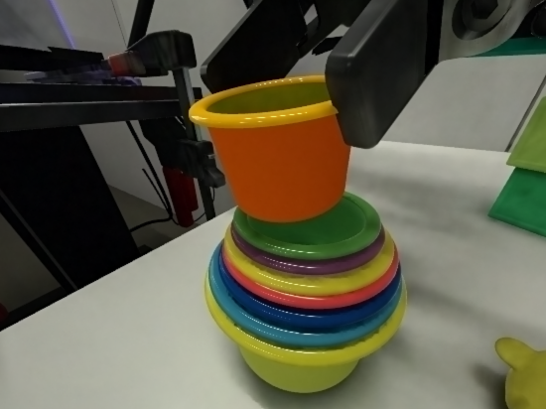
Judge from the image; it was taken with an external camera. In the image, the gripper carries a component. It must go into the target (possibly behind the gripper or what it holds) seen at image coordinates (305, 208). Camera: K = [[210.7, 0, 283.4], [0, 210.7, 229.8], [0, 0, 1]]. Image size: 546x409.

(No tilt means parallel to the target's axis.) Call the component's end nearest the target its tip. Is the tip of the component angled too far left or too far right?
Too far right

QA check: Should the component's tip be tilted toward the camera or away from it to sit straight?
The tip should be tilted 10° toward the camera.

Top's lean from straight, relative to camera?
10° toward the camera.

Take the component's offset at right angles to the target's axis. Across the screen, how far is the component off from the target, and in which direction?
6.5 mm to the left

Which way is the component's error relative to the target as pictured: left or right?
Left

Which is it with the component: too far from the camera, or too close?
Too far from the camera, 4.7 mm.

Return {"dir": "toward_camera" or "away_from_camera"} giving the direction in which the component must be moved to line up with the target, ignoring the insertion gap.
{"dir": "toward_camera"}

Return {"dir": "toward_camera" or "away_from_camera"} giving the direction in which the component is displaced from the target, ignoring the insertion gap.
{"dir": "away_from_camera"}
